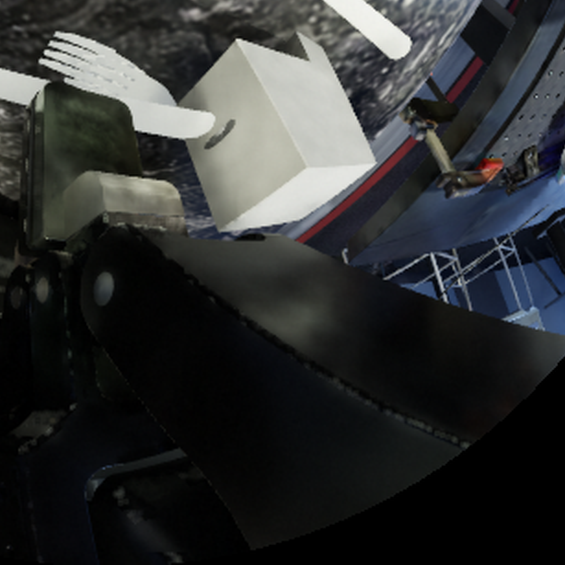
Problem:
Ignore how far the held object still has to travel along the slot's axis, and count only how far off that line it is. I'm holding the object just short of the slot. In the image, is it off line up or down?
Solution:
up

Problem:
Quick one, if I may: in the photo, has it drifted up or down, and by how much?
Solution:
Up, 2 mm

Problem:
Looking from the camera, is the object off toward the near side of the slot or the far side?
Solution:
Far side

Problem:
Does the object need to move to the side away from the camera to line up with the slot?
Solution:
No
